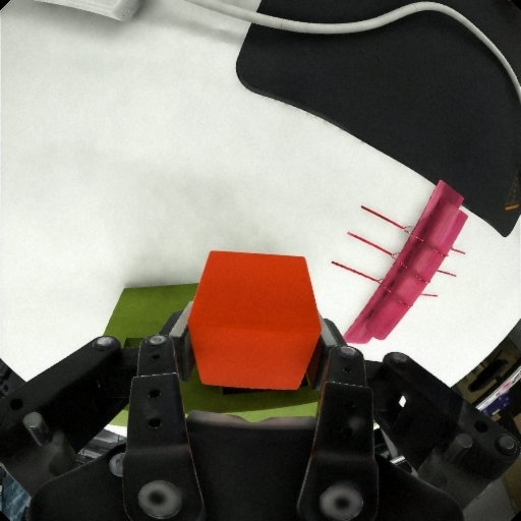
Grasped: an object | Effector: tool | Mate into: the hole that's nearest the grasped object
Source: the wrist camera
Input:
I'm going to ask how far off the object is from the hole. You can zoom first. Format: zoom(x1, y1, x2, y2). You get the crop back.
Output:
zoom(150, 210, 350, 410)
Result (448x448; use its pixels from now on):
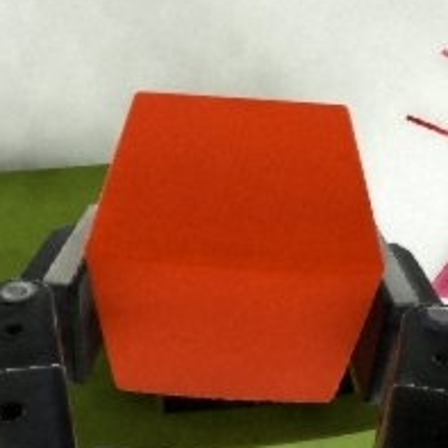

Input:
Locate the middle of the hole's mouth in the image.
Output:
(250, 321)

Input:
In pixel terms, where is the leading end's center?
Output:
(228, 314)

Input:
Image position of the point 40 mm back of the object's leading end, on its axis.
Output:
(236, 200)

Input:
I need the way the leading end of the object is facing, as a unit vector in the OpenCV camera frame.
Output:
[-0.07, 0.83, 0.56]

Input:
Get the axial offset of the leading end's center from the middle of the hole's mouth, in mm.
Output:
7 mm

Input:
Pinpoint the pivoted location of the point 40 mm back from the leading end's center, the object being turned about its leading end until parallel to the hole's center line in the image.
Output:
(216, 197)

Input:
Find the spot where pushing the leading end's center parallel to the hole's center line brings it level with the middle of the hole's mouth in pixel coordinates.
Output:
(229, 331)

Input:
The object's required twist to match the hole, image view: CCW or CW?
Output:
CCW

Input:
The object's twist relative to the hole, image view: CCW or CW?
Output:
CW

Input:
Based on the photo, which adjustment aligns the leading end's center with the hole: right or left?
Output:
Right

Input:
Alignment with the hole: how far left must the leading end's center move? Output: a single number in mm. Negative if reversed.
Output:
-6

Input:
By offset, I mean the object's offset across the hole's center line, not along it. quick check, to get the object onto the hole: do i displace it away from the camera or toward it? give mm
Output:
away from the camera, 3 mm

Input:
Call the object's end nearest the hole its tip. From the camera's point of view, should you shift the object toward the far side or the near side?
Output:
The far side

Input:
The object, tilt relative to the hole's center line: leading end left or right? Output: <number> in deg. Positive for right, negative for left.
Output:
-6

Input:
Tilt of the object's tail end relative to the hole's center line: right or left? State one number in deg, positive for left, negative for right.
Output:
-6
